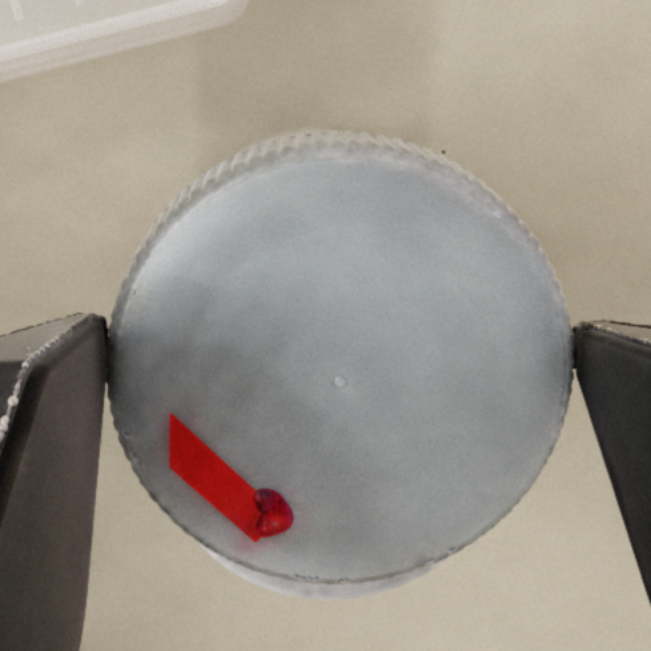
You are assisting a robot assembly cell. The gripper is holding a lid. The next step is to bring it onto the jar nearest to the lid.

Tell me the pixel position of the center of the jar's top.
(336, 438)
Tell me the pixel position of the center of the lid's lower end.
(335, 351)
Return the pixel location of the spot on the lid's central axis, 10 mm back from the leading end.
(341, 383)
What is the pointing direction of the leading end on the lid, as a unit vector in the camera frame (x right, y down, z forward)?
[0.01, -0.22, 0.97]
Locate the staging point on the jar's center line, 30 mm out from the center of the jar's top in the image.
(355, 576)
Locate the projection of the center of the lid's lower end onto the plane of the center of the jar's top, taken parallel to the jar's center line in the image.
(334, 347)
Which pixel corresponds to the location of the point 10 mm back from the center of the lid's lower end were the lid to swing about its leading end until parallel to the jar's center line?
(340, 381)
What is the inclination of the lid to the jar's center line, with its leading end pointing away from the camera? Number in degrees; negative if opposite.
-1
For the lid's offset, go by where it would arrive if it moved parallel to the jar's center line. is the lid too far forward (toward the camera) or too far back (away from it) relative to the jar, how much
too far forward, 11 mm
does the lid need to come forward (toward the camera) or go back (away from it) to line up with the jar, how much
back, 11 mm
